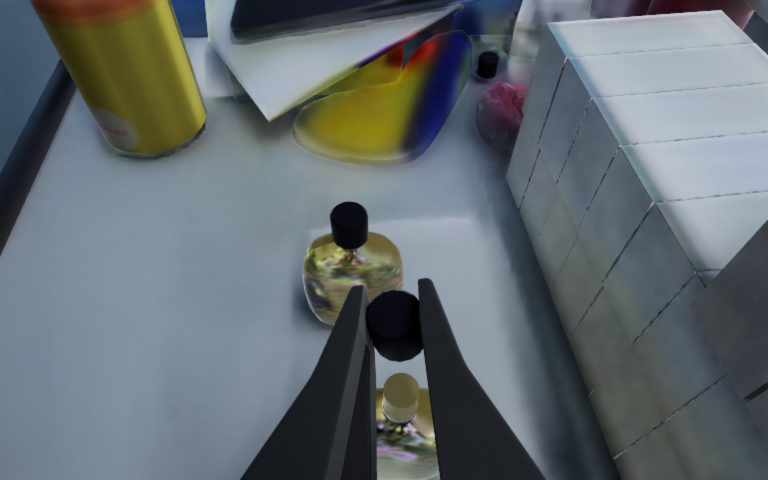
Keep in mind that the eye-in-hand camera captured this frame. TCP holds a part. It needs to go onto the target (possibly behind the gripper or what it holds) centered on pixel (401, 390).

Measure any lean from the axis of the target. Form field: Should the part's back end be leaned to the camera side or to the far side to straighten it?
The back end should be leaned 3.3° to the far side.

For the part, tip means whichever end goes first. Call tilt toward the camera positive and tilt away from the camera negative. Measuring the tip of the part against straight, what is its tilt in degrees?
-3.3°

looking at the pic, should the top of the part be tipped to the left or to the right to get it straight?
right

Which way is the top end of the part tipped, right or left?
It's tipped left.

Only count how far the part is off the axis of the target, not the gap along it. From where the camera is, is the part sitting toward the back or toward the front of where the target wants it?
back

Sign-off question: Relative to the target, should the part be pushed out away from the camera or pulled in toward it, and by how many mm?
In toward the camera, 3.4 mm

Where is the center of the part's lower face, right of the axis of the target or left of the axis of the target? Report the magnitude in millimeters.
left, 1.3 mm

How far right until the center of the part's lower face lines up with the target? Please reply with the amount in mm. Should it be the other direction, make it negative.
+1.3
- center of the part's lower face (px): (400,336)
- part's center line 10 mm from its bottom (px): (395,320)
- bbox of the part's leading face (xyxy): [372, 311, 427, 362]
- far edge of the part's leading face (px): (401,311)
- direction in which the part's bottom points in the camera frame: [0.15, 0.57, 0.81]
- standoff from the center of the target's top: 29.5 mm
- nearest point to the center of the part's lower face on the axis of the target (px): (404,348)
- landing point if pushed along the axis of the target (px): (397,379)
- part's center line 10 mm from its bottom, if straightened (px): (401,318)
